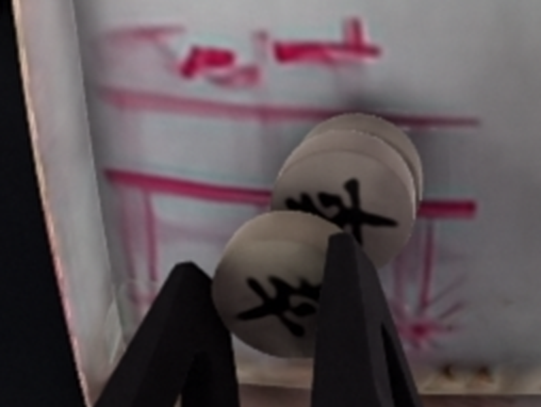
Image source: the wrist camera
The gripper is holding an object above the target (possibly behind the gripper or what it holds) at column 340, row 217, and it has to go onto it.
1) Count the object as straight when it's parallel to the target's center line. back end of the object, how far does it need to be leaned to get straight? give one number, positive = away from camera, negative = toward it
-2.9°
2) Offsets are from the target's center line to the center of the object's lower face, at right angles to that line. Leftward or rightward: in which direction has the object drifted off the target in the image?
Leftward
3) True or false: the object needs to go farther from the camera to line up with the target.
False
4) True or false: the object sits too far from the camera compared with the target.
True
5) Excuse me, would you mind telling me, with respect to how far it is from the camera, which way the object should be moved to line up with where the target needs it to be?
Nearer the camera
